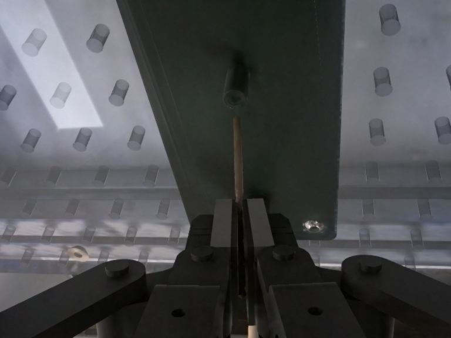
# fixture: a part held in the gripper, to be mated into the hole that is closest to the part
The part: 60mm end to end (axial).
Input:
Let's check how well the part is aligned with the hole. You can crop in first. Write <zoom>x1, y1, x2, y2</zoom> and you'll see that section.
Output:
<zoom>180, 50, 330, 200</zoom>
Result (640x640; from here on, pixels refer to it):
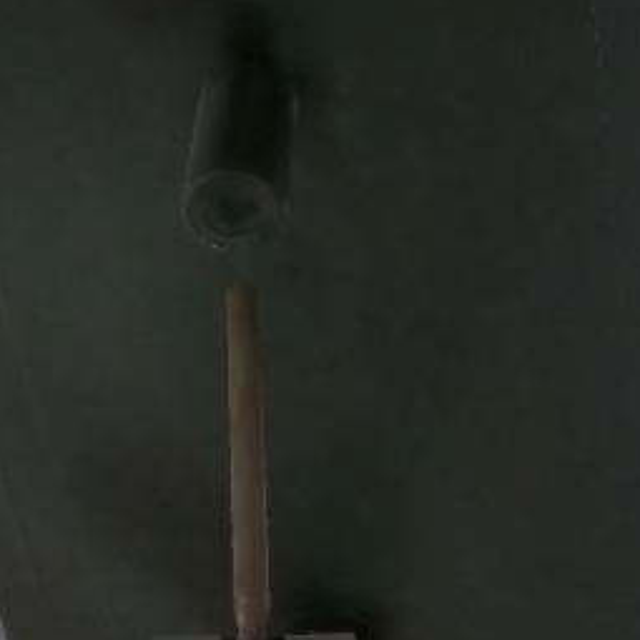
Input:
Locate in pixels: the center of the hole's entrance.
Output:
[232, 214]
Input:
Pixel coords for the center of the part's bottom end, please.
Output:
[242, 291]
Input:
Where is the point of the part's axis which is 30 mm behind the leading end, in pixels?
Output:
[252, 638]
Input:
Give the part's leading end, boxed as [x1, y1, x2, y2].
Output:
[226, 282, 258, 300]
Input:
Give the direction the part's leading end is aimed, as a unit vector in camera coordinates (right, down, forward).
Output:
[-0.01, -0.87, 0.48]
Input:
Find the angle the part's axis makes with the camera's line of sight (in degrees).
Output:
55.2 degrees
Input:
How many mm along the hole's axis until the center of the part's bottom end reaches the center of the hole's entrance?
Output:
1.7 mm
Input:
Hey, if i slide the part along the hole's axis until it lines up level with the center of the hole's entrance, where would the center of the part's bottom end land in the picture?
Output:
[244, 276]
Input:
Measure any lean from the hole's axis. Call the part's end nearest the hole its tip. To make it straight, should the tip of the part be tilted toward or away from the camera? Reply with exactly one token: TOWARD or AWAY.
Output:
AWAY
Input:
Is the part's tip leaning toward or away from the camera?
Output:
It's leaning toward the camera.
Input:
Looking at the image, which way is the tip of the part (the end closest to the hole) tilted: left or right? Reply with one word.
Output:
left
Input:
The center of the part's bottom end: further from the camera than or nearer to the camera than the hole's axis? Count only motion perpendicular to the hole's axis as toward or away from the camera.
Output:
further
